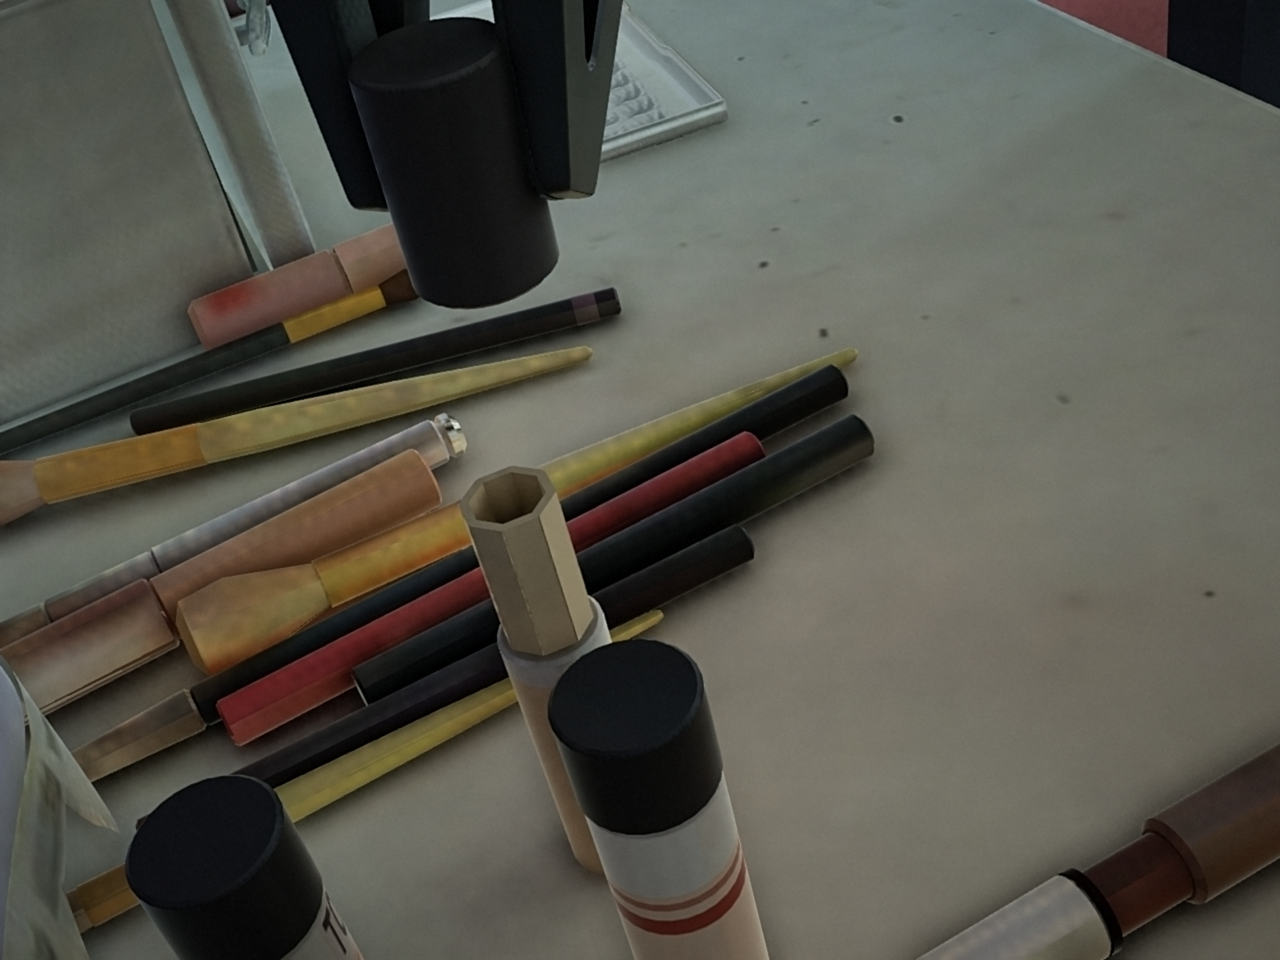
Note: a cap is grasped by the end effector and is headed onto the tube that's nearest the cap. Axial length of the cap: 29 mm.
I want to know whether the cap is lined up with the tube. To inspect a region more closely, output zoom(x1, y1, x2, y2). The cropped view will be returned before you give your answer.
zoom(200, 0, 920, 720)
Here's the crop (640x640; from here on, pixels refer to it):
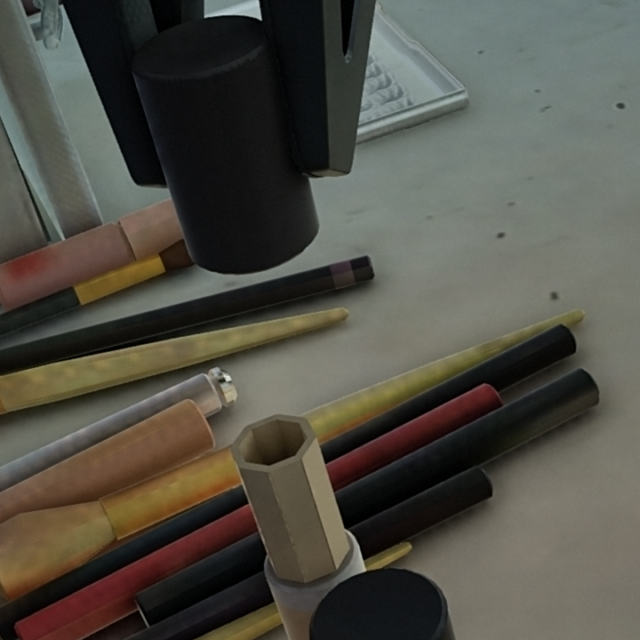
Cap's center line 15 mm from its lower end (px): x=228, y=143
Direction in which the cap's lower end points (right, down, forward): [0.17, 0.76, 0.62]
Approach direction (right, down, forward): [0.19, 0.76, 0.62]
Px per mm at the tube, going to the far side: 3.8
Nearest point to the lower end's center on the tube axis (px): x=205, y=236
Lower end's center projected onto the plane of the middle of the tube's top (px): x=318, y=449
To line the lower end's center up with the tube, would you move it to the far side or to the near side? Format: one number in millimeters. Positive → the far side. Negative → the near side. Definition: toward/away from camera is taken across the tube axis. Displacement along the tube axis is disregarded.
5.2
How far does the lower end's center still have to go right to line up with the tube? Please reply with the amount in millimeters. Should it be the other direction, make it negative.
-6.4
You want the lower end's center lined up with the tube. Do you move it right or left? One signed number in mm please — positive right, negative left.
-6.4
